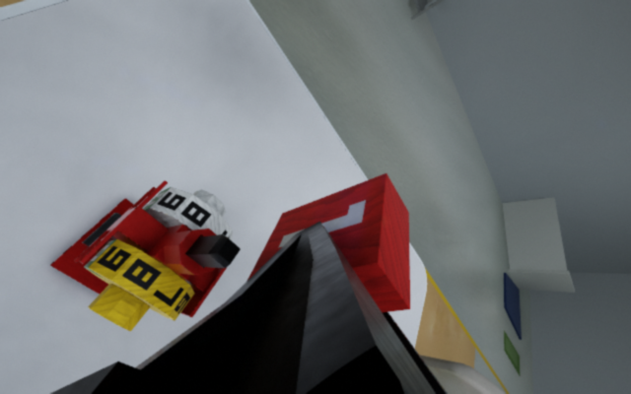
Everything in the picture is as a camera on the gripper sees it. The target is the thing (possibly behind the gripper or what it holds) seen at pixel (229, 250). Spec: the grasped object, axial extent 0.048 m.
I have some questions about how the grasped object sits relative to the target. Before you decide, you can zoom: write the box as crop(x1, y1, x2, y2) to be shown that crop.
crop(190, 190, 360, 360)
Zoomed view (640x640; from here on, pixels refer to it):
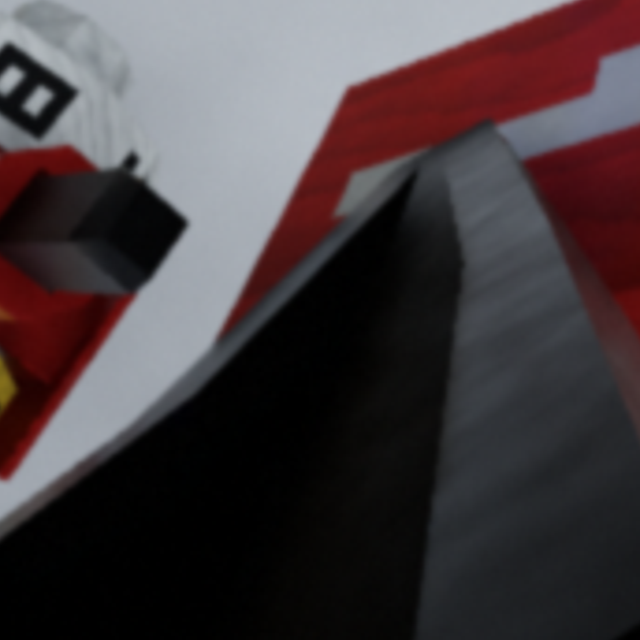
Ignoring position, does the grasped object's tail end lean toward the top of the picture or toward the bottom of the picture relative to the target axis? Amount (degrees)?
12° up
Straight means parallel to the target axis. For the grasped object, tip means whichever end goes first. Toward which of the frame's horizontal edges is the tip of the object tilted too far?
Toward the bottom edge
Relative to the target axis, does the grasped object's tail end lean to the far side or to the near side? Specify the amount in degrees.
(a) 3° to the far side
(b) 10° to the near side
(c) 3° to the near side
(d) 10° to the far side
d
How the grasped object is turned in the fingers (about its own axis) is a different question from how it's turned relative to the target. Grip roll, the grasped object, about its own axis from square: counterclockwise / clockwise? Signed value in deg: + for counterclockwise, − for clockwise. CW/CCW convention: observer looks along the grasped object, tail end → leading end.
1
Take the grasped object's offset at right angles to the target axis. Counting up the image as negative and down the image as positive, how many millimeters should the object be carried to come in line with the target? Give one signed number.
-5.4 mm
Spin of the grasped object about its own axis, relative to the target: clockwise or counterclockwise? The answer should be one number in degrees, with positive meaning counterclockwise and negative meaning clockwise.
1
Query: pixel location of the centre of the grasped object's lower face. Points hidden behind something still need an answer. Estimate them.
(335, 277)
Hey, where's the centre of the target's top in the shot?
(148, 229)
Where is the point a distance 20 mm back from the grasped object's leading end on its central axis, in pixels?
(494, 234)
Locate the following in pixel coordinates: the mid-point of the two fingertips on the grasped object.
(525, 215)
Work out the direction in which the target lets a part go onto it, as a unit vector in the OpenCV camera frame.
[-0.71, 0.15, 0.69]
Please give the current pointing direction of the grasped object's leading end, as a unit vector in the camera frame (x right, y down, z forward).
[-0.80, 0.32, 0.50]
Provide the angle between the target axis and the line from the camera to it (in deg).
29
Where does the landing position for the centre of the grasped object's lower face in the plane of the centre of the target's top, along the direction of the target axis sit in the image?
(151, 273)
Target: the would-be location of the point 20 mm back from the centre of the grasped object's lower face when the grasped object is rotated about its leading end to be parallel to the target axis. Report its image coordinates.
(475, 279)
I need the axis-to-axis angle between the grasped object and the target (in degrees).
15
